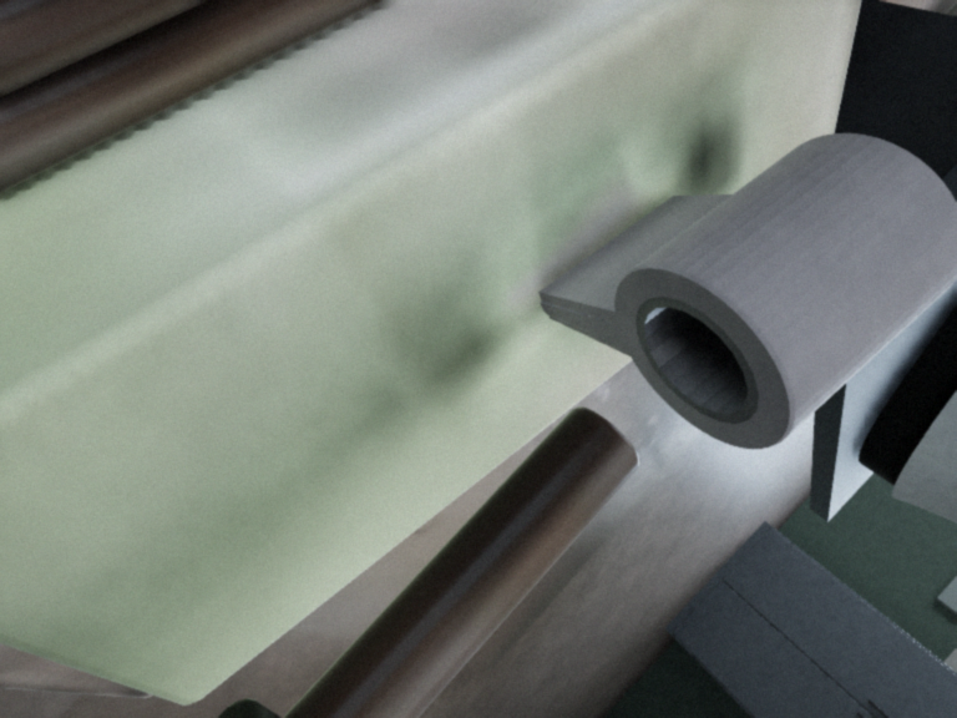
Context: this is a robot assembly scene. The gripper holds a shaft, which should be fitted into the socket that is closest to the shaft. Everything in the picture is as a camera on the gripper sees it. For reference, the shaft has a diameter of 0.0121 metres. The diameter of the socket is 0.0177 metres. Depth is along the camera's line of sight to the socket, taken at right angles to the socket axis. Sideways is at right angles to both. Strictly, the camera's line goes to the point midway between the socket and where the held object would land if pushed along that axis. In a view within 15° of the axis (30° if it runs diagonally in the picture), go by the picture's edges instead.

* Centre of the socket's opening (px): (692, 361)
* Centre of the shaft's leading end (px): (608, 433)
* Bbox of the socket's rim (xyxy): [644, 307, 746, 413]
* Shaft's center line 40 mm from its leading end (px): (405, 657)
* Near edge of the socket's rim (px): (720, 338)
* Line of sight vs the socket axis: 60°
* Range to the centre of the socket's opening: 9.4 cm
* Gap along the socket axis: 14.0 mm
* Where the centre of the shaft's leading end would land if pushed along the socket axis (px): (677, 377)

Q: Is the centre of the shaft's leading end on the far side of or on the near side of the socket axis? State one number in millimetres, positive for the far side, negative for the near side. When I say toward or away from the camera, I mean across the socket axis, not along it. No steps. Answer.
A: 6.2

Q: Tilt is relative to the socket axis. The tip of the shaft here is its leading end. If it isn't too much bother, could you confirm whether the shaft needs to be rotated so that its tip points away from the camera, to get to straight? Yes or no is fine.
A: Yes

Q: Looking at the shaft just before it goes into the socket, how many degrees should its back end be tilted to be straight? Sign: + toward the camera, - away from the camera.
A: +5°

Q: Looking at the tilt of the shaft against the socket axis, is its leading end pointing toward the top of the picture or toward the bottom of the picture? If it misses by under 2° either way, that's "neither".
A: Up

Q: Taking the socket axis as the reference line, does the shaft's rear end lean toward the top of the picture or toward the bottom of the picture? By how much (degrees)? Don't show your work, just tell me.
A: Down, 8°
